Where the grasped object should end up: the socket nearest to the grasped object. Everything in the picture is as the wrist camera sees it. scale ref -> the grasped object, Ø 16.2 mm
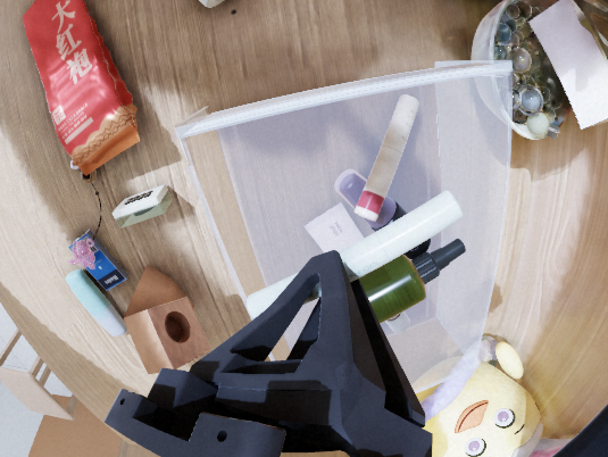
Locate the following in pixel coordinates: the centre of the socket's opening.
(178, 326)
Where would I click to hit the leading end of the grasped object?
(256, 308)
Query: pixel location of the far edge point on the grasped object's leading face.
(263, 305)
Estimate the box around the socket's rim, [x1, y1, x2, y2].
[164, 311, 190, 342]
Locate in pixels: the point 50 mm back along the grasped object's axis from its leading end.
(339, 269)
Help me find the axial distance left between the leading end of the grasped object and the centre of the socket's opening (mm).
63 mm
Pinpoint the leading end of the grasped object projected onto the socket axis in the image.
(253, 301)
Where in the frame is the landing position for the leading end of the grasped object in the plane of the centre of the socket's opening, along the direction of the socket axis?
(180, 332)
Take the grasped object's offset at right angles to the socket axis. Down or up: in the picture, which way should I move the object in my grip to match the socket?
up
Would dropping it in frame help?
No
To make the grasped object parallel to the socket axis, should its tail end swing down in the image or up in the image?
Down
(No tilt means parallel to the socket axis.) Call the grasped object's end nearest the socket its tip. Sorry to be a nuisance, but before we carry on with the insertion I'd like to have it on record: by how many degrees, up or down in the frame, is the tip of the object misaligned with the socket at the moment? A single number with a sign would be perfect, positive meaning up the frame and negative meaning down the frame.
-3°
